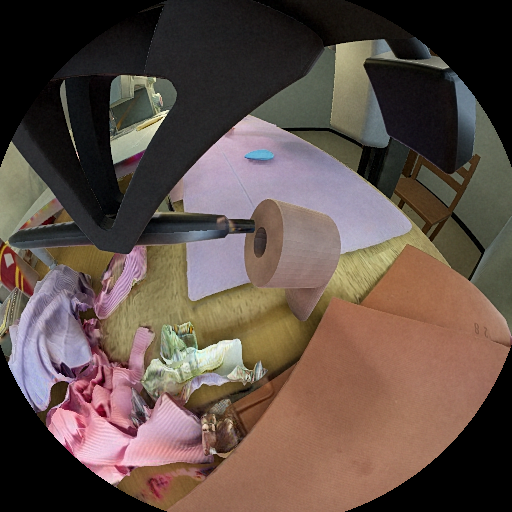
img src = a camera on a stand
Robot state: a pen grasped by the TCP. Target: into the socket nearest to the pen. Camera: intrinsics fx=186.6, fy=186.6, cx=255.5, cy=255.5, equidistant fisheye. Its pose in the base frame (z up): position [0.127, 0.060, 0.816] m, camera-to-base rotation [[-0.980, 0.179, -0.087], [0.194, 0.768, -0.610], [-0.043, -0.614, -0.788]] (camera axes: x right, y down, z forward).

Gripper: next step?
Swing the pen's rear end 8 deg up in the image and 7 deg towards the camera, pivoting on its leading end. Move the pen 6.1 mm down in the image and 2.5 mm away from the camera. Then push it straight in.
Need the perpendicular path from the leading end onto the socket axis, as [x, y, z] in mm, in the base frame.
[2.6, 2.2, -5.7]
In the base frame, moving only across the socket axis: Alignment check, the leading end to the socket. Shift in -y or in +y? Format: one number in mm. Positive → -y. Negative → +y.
-2.2
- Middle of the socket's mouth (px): (259, 242)
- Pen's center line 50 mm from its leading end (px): (128, 228)
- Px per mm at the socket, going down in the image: 2.4
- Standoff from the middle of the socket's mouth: 4.9 mm
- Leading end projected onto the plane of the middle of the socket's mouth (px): (264, 228)
